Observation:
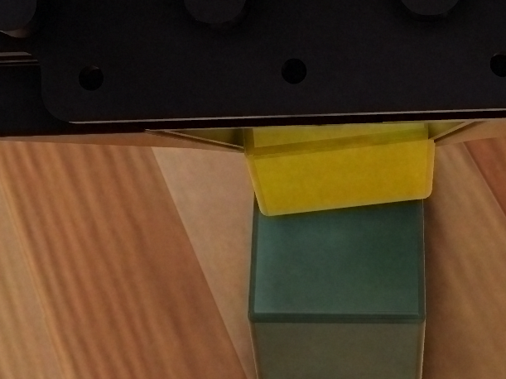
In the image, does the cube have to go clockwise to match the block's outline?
Yes.

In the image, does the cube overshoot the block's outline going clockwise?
No.

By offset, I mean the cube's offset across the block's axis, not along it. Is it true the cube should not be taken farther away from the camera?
No

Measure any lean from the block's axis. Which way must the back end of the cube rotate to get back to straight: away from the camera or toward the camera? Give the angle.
Away from the camera, 14°

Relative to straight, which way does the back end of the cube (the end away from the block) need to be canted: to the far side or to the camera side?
Far side
